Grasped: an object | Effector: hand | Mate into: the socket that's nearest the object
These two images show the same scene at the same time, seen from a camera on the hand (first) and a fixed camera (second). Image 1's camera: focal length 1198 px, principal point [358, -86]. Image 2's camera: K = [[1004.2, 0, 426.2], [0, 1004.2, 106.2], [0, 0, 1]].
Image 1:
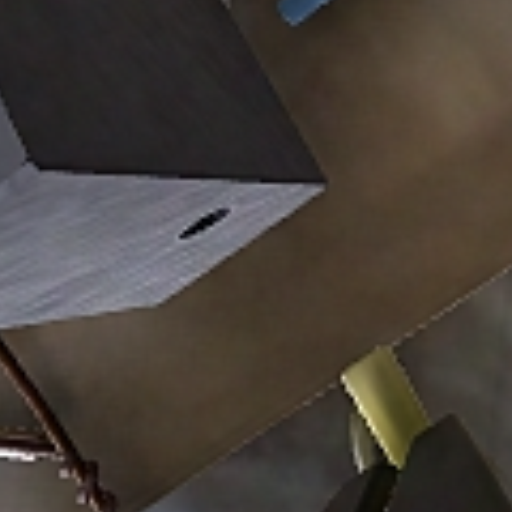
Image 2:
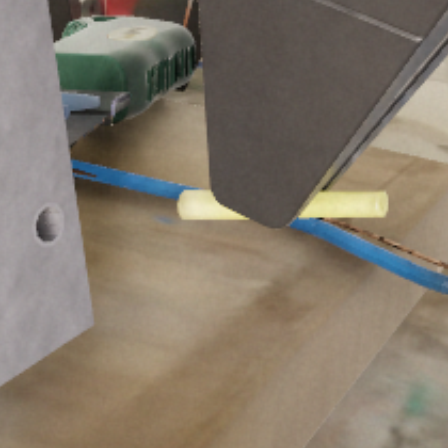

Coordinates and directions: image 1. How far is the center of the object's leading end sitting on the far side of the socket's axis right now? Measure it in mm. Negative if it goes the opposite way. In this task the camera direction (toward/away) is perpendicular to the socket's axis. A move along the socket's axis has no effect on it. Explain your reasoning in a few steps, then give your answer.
Image 1: leading end at [363, 359], socket at [206, 222]
Image 2: leading end at [185, 204], socket at [48, 224]
Let g be the gap along the axis, d the offset away from image 1's camera, and s the offset to the right in image 1
s ≈ 6.0 mm
In image 1 it looks 15.8 mm out along the axis: 0.98 g + 0.22 d - 0.01 s = 15.8
In image 2 it looks -3.1 mm across the axis (down is positive): 1.0 d + 0.03 s = -3.1
Solving: g = 16.9 mm, d = -3.3 mm
Answer: -3.3
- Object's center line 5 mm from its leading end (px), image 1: [396, 416]
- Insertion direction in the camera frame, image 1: [-0.51, -0.78, 0.37]
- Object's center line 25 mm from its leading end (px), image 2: [358, 204]
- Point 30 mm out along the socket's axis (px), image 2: [249, 229]
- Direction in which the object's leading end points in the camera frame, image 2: [-0.95, 0.03, 0.31]
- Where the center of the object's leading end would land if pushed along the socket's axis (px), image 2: [79, 202]
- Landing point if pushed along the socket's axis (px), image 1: [263, 179]
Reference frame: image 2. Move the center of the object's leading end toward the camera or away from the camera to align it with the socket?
Toward
